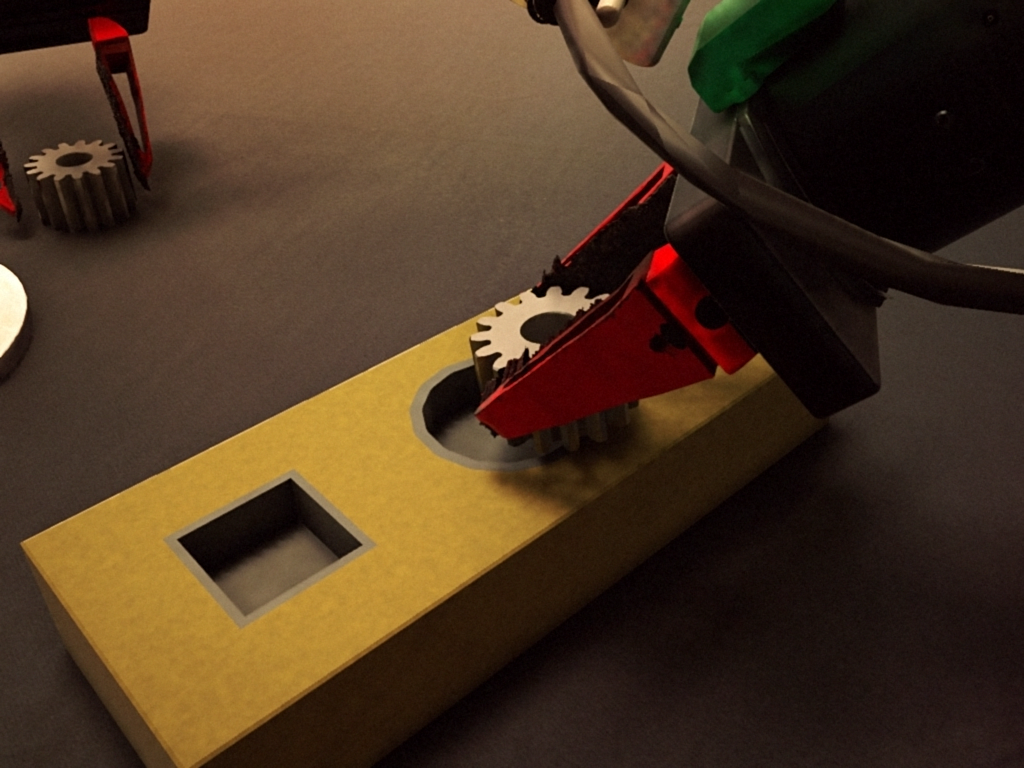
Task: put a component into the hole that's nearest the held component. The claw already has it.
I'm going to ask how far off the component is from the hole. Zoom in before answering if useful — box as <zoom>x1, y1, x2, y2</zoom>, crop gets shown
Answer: <zoom>270, 160, 740, 630</zoom>
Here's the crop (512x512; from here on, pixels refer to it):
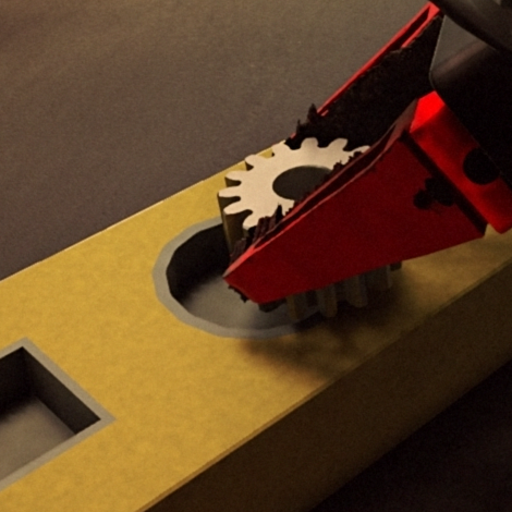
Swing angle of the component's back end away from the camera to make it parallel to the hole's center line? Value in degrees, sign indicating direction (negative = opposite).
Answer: -2
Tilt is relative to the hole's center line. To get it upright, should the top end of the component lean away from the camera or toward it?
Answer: toward
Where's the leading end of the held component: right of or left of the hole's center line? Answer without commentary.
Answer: right
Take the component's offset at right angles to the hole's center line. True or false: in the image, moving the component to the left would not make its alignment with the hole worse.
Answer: True
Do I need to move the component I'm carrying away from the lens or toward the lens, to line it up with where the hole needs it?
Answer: I need to move it away from the lens.
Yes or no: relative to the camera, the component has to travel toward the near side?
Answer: No
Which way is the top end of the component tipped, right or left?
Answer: It's tipped left.
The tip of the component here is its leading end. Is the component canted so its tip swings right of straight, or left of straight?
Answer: Right
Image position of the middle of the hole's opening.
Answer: [254, 270]
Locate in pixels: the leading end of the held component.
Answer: [317, 266]
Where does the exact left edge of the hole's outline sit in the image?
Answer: [165, 270]
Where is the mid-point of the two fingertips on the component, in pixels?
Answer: [282, 228]
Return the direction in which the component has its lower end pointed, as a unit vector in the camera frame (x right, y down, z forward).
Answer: [0.16, 0.81, 0.57]
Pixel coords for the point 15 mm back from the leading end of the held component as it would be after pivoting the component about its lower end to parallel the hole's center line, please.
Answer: [319, 218]
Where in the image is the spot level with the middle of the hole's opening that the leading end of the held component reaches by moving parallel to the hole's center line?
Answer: [317, 277]
